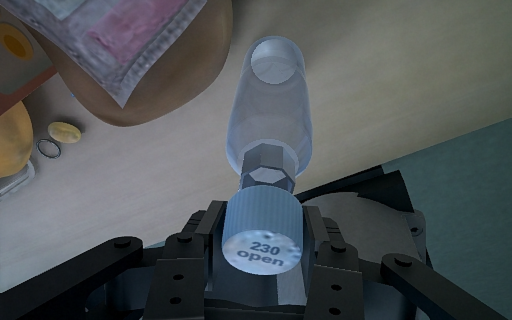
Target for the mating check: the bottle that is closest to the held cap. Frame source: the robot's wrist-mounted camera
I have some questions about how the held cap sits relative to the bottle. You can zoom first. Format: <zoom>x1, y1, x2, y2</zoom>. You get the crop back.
<zoom>180, 120, 330, 270</zoom>
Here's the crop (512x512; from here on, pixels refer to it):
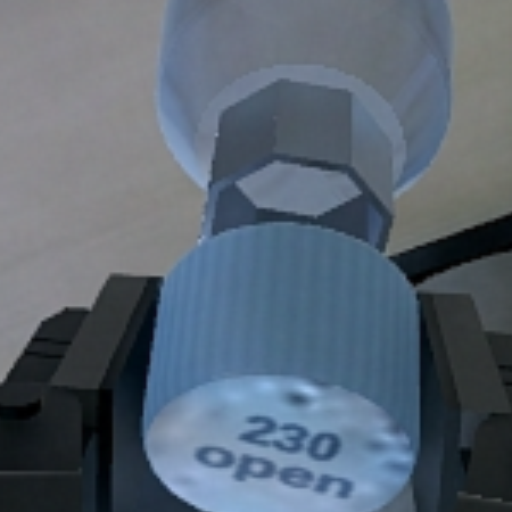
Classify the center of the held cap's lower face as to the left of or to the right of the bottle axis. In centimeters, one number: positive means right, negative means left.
-0.02
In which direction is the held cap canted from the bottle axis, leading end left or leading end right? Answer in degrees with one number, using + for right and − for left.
0
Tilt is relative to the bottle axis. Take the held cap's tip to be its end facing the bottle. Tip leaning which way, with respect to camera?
Toward the camera.
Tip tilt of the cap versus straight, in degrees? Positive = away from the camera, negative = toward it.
-6°
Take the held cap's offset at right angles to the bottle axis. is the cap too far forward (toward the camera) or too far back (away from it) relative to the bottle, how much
too far forward, 2.0 mm
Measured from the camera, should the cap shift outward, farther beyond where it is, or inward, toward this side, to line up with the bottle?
Outward
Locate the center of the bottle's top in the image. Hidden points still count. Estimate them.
[295, 231]
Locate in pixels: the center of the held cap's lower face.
[288, 310]
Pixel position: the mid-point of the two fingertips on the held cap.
[285, 373]
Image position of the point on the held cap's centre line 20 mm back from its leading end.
[279, 441]
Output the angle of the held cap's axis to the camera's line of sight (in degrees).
50°
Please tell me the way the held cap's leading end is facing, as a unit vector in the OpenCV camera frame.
[0.07, -0.66, 0.75]
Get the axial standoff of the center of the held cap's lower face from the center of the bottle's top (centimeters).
1.81 cm
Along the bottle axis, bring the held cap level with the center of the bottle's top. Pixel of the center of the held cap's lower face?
[294, 220]
